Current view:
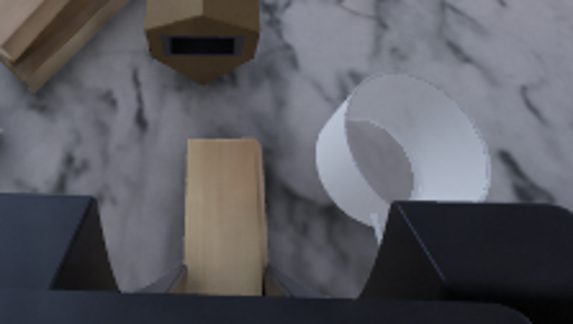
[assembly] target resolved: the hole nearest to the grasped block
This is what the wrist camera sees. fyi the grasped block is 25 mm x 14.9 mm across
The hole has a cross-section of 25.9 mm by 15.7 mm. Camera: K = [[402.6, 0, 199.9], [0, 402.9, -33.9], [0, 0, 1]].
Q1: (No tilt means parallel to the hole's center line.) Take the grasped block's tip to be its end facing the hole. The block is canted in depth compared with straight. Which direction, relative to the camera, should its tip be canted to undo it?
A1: Away from the camera
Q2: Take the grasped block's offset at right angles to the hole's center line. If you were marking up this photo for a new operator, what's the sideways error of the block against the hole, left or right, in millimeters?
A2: Right, 8.5 mm
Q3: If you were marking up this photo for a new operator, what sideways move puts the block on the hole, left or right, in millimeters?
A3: Left, 8.5 mm
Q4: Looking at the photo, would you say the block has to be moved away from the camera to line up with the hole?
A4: No
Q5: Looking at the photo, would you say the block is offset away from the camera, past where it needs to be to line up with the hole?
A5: Yes
